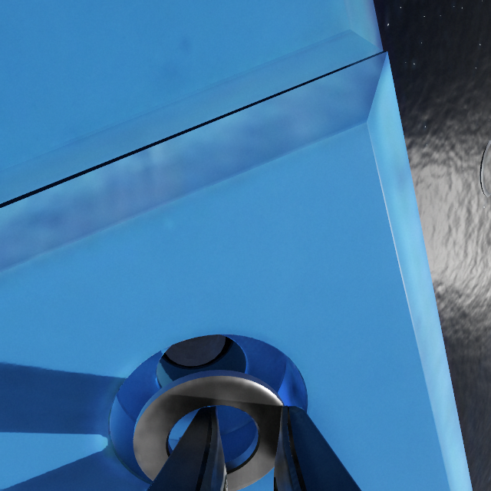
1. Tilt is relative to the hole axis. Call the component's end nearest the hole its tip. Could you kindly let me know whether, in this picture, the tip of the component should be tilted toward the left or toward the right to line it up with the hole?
The tip should be tilted toward the left.
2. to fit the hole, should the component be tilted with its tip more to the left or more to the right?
left
